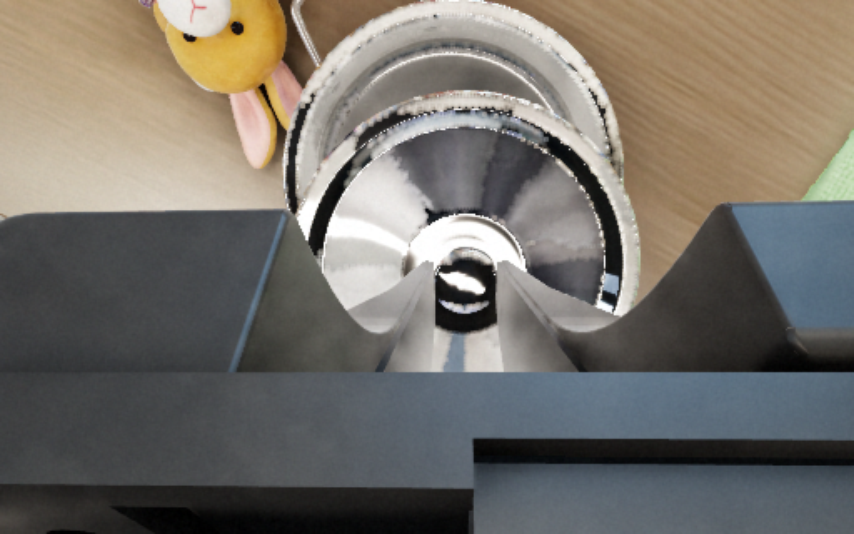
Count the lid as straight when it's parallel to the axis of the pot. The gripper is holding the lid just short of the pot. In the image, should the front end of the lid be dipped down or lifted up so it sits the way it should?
down
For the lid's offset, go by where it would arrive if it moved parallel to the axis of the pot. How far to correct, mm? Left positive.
2.9 mm
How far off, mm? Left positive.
-2.9 mm
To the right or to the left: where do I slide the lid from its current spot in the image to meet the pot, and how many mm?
To the left, 2.9 mm
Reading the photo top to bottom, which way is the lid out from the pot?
Toward the bottom
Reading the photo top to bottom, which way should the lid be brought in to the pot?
Toward the top
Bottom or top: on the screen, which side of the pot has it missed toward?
bottom
